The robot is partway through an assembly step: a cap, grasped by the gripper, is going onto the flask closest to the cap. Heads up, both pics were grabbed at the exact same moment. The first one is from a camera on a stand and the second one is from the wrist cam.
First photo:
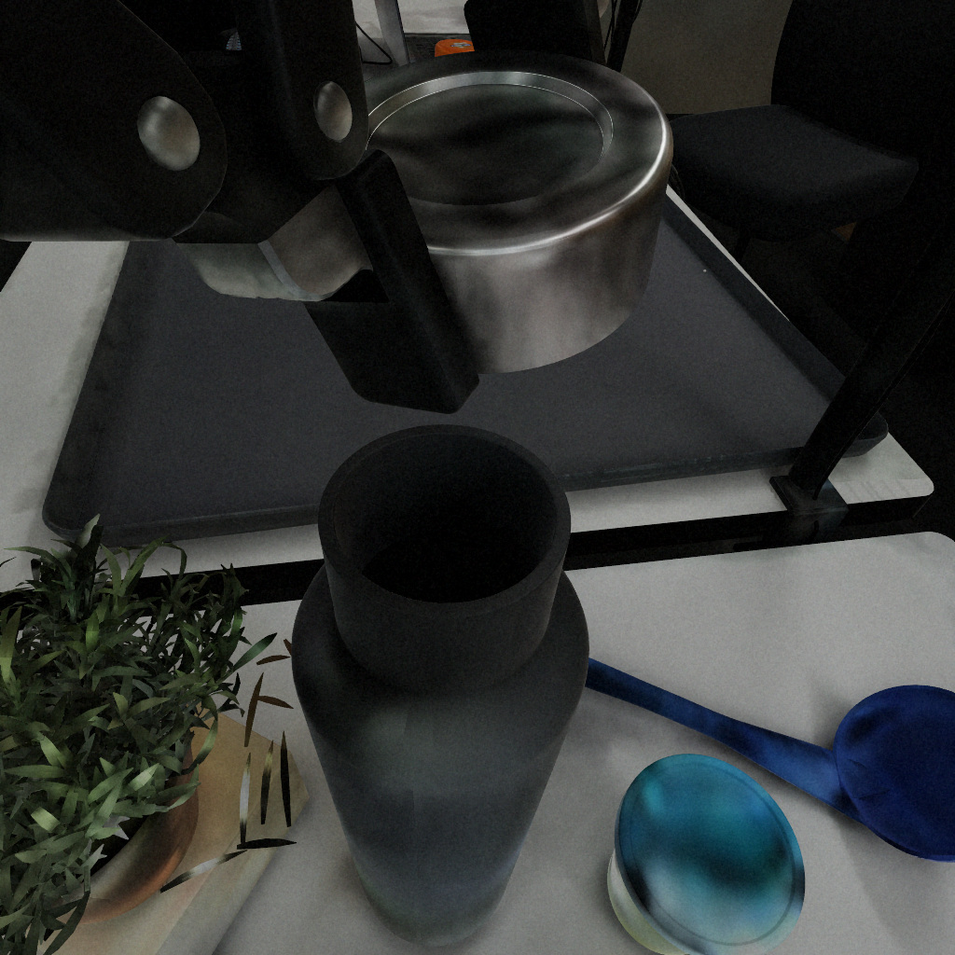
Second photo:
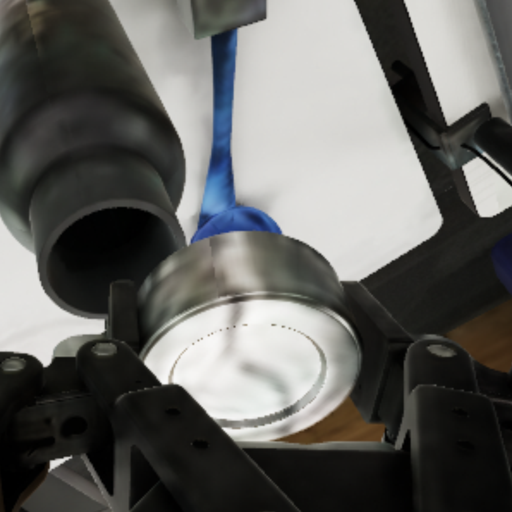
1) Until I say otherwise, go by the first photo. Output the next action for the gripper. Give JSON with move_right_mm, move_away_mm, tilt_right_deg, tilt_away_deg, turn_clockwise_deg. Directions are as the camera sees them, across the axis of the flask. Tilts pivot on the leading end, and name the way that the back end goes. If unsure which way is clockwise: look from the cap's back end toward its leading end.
{"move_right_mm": -5.6, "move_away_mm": -27.1, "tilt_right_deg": 6, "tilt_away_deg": 9, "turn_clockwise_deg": 0}

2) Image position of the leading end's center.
(489, 261)

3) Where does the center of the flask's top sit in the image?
(446, 507)

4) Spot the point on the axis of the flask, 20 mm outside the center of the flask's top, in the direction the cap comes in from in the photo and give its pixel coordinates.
(448, 430)

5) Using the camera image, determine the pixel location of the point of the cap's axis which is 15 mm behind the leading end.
(485, 182)

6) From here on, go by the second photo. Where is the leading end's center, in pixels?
(234, 316)

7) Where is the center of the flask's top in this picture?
(113, 265)

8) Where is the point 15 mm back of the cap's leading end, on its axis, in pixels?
(242, 356)

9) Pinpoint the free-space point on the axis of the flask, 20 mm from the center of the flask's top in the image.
(126, 307)

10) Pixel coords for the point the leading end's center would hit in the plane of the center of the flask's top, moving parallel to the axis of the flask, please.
(197, 236)

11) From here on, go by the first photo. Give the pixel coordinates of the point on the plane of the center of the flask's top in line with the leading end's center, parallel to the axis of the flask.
(478, 416)
